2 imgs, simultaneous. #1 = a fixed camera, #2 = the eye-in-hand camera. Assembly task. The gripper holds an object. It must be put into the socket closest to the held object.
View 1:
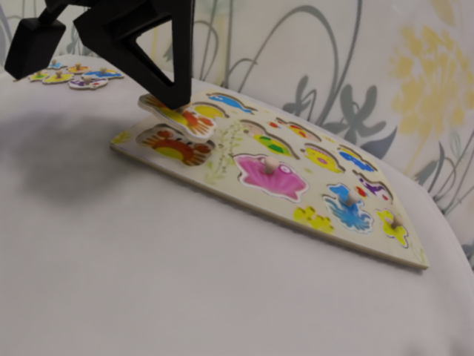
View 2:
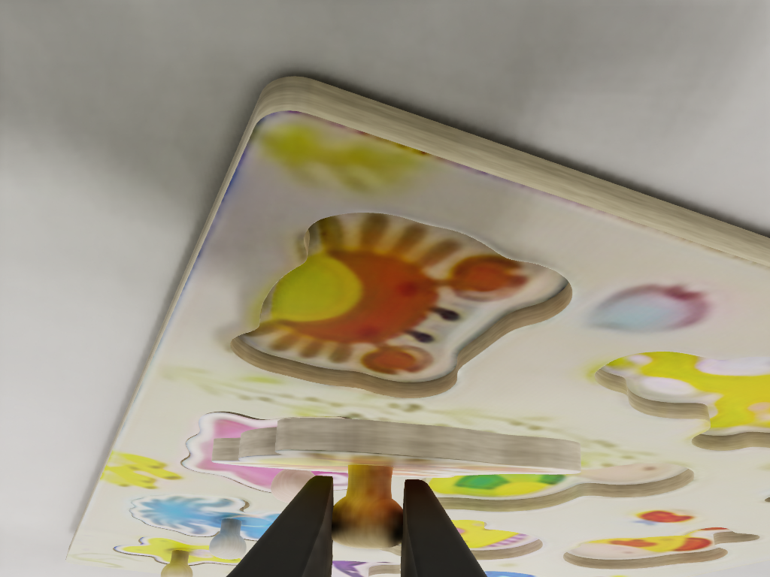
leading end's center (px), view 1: x=178, y=116
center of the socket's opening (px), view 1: x=176, y=141
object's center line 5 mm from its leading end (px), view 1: x=181, y=110
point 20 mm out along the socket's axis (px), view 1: x=180, y=118
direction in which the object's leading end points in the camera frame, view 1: [-0.52, 0.70, 0.49]
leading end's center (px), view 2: x=380, y=442
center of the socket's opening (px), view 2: x=389, y=325
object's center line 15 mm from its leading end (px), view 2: x=374, y=544
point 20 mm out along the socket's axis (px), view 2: x=382, y=437
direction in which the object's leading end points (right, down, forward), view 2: [0.05, -0.96, 0.28]
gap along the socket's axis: 21.4 mm
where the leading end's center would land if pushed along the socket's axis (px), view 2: x=387, y=320
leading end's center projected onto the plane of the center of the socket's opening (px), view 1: x=174, y=141
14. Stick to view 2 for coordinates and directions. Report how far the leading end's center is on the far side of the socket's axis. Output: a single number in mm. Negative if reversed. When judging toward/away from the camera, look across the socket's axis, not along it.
-1.8
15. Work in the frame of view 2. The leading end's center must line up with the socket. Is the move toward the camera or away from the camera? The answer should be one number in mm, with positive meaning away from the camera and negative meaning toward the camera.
1.8
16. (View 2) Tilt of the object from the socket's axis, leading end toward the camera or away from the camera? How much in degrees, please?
toward, 15°
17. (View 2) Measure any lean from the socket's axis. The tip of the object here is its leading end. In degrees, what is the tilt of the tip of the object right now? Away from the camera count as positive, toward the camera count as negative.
-15°
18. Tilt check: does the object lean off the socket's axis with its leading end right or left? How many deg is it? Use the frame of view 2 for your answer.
left, 1°
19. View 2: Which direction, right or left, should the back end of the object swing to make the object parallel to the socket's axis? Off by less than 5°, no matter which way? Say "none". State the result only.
none
